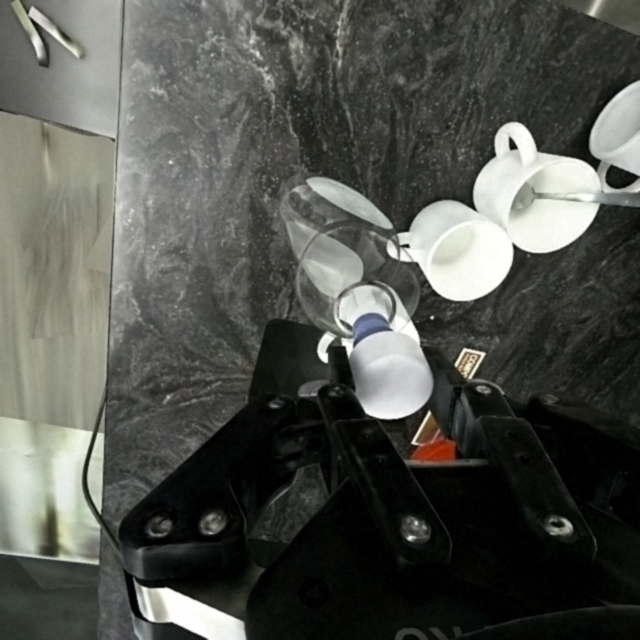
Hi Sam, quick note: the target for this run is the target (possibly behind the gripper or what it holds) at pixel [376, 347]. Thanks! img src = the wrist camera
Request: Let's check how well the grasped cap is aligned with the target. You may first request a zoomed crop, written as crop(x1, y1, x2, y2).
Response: crop(330, 270, 460, 400)
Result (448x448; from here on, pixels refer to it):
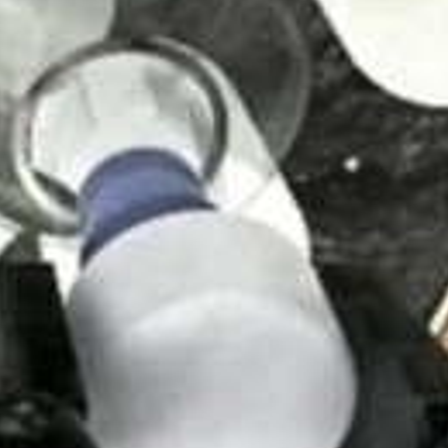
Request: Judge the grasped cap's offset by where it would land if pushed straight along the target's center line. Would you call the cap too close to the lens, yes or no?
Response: No
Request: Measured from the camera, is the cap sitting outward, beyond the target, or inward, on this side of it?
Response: Outward
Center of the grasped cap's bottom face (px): (190, 321)
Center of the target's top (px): (160, 265)
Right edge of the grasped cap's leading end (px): (319, 284)
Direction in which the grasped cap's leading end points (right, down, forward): [-0.05, -0.49, 0.87]
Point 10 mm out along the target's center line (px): (173, 311)
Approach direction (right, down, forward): [-0.04, -0.50, 0.87]
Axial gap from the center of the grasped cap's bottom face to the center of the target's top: 8 mm
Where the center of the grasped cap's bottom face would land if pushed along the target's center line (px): (178, 282)
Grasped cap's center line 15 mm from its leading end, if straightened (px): (214, 400)
